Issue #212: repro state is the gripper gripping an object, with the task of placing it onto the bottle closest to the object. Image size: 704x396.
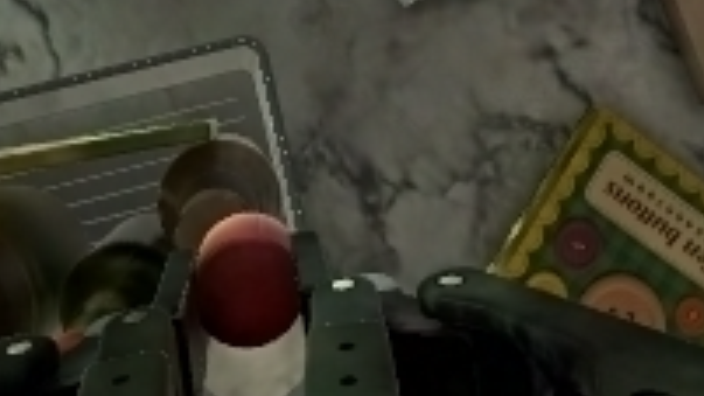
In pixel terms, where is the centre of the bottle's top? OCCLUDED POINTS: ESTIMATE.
[214, 234]
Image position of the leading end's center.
[248, 263]
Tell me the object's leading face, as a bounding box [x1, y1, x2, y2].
[197, 212, 299, 313]
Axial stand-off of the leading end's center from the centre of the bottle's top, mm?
Hard to tell when looking along the axis: roughly 22 to 44 mm. A look from the side would settle it.
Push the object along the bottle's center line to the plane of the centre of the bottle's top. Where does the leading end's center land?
[247, 242]
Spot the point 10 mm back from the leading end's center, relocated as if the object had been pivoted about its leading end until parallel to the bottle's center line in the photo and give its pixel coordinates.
[249, 271]
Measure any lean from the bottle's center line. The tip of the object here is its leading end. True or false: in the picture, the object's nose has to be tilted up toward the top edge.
False
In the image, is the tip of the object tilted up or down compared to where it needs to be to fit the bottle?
up
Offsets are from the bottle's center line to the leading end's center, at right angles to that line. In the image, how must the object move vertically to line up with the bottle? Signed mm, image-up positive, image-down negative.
+2 mm
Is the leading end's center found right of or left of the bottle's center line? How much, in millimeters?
9 mm right
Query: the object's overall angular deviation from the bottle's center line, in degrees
9
